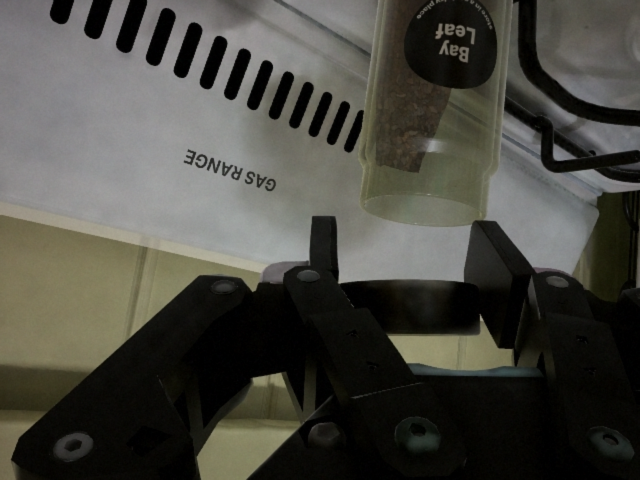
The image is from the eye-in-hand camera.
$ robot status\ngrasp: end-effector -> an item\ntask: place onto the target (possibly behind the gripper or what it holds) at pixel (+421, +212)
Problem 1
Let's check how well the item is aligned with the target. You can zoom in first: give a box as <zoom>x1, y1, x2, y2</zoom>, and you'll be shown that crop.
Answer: <zoom>300, 140, 550, 390</zoom>
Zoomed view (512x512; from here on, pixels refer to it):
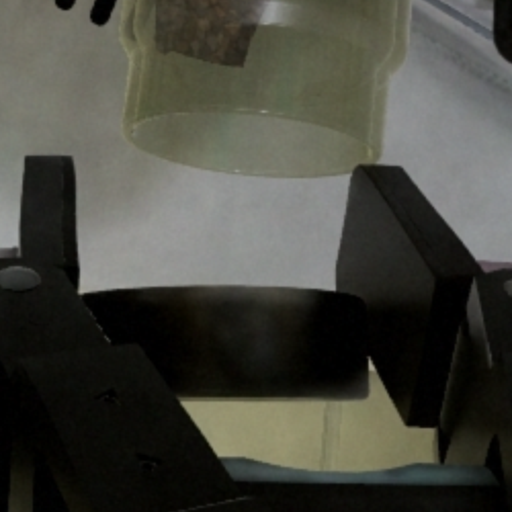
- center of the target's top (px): (248, 148)
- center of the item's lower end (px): (209, 301)
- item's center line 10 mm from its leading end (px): (210, 370)
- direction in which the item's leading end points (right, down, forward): [0.01, -0.98, 0.18]
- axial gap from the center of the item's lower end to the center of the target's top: 0.0231 m
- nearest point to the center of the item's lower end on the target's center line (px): (231, 303)
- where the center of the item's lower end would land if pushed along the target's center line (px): (227, 147)
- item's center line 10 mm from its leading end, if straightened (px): (201, 370)
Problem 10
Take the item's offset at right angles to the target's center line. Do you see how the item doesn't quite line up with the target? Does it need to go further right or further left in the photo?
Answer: It needs to go further right.
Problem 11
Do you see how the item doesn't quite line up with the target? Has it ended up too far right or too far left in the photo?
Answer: It's ended up too far left.
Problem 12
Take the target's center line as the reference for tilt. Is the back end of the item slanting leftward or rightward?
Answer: It slants rightward.
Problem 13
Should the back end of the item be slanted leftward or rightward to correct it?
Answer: It should be slanted leftward.
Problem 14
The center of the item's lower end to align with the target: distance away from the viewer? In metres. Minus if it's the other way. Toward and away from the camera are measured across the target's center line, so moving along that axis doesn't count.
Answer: -0.0004
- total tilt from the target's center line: 7°
